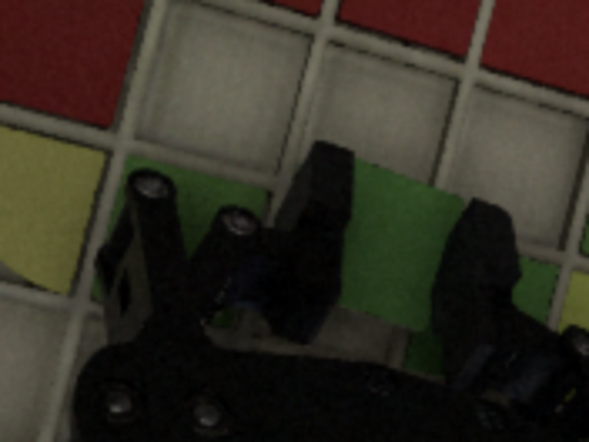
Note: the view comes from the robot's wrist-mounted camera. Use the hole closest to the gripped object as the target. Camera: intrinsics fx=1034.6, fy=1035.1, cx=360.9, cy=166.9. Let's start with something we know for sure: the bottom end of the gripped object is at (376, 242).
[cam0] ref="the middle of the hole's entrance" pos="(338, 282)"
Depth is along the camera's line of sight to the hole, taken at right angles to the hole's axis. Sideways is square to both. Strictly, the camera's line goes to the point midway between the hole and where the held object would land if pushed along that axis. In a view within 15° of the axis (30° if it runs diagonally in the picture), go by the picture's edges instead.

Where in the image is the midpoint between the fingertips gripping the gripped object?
(393, 218)

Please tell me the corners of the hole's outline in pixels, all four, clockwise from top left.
(287, 195), (423, 229), (387, 368), (250, 337)

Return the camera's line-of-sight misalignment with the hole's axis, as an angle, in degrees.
15°

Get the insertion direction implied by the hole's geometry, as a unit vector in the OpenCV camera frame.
[-0.24, -0.03, 0.97]

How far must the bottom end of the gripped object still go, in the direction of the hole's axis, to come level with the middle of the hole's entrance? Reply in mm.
3.5 mm

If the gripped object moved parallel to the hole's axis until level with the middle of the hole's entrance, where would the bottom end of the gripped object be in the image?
(371, 240)

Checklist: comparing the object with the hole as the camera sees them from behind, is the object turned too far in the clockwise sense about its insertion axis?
Yes

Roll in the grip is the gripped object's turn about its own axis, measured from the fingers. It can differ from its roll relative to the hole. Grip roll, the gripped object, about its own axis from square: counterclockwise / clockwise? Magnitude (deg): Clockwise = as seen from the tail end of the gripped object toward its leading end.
0°

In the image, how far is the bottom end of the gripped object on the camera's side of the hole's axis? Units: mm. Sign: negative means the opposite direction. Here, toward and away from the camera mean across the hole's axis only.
-1.9

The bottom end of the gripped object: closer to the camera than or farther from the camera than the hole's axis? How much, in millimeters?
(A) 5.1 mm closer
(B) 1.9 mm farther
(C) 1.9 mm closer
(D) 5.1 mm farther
B

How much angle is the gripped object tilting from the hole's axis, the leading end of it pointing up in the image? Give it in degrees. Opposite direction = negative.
-7
